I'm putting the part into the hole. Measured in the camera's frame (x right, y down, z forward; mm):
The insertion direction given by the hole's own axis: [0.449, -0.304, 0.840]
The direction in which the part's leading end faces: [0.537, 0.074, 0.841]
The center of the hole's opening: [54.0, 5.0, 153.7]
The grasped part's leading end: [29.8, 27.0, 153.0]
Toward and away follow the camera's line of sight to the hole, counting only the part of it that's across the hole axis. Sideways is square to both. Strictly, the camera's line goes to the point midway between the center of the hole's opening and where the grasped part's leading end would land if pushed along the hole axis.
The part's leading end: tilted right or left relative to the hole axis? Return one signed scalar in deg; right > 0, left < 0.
15

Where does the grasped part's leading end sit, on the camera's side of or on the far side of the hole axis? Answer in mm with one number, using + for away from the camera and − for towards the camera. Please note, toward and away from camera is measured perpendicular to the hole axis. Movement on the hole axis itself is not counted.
25.4

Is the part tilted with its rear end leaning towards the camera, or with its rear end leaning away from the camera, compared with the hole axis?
Towards

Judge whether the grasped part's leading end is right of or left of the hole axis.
Left
